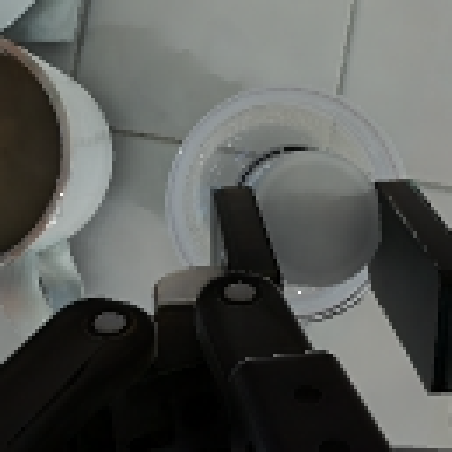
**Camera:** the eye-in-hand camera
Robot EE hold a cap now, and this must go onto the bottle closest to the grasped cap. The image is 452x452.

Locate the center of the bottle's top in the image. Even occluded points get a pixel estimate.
[295, 208]
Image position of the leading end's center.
[301, 221]
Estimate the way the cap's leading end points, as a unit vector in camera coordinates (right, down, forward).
[-0.03, 0.13, 0.99]
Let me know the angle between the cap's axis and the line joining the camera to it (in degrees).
12
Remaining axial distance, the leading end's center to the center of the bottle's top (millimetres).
Hard to tell when looking along the axis: probably 8 to 28 mm. A look from the side would settle it.
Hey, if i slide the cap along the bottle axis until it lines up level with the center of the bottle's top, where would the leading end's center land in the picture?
[298, 218]
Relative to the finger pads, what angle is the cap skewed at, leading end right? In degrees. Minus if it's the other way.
-1
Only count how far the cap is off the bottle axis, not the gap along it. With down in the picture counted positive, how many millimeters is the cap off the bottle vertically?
2.0 mm
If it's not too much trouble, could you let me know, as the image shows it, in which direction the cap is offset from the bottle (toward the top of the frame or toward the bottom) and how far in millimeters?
Toward the bottom of the frame, 2.0 mm
